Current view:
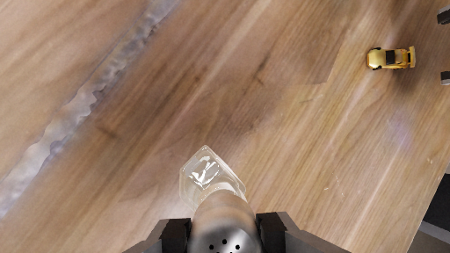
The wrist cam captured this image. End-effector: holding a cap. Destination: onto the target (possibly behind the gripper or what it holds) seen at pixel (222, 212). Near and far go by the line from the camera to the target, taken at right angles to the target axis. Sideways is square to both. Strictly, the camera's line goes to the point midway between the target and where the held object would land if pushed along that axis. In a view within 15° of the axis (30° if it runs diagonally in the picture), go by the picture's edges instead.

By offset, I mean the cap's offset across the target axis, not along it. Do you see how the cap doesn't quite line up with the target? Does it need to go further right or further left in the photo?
It needs to go further right.

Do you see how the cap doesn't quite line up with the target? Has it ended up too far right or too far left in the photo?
It's ended up too far left.

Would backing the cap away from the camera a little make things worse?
Yes

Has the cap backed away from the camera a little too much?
Yes

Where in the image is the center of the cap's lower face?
(224, 224)

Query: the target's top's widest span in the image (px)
58

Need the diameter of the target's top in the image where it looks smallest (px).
51

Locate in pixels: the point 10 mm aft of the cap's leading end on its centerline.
(224, 238)

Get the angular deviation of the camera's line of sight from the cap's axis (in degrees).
32

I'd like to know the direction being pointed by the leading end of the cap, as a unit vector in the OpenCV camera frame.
[-0.01, -0.01, 1.00]

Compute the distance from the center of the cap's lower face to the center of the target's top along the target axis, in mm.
5.4

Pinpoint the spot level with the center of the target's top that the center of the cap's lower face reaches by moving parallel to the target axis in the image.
(222, 218)
